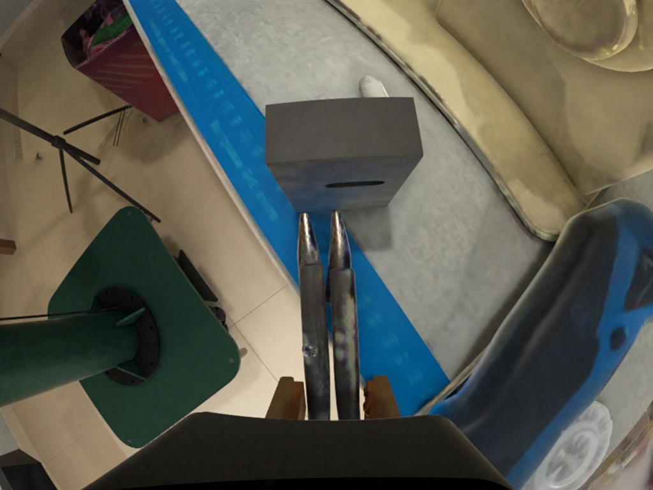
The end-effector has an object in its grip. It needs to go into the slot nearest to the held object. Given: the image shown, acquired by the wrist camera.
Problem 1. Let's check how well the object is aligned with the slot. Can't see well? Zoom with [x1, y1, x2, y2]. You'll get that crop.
[160, 120, 420, 380]
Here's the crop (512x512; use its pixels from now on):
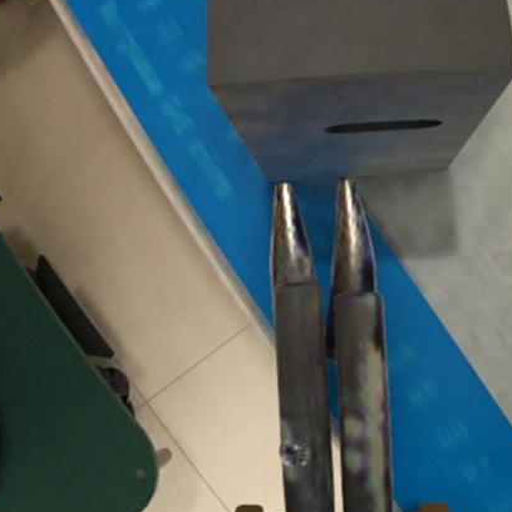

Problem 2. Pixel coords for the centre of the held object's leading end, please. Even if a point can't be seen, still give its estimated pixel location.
(315, 180)

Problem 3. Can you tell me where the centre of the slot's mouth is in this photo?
(383, 126)

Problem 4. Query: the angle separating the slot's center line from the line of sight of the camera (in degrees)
74

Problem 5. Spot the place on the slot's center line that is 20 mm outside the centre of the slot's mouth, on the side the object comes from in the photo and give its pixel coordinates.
(393, 256)

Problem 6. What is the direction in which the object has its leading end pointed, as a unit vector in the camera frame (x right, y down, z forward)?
[-0.06, -0.99, 0.09]

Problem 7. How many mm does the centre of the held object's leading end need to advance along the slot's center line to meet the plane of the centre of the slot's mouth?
6.8 mm

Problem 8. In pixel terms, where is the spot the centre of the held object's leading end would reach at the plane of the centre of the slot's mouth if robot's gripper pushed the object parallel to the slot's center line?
(312, 138)

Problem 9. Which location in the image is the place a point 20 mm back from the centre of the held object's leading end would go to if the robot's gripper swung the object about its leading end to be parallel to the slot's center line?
(322, 307)

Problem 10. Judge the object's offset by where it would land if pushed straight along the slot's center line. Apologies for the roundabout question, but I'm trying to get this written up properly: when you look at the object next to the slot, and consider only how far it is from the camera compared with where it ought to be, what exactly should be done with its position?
Move it closer to the camera
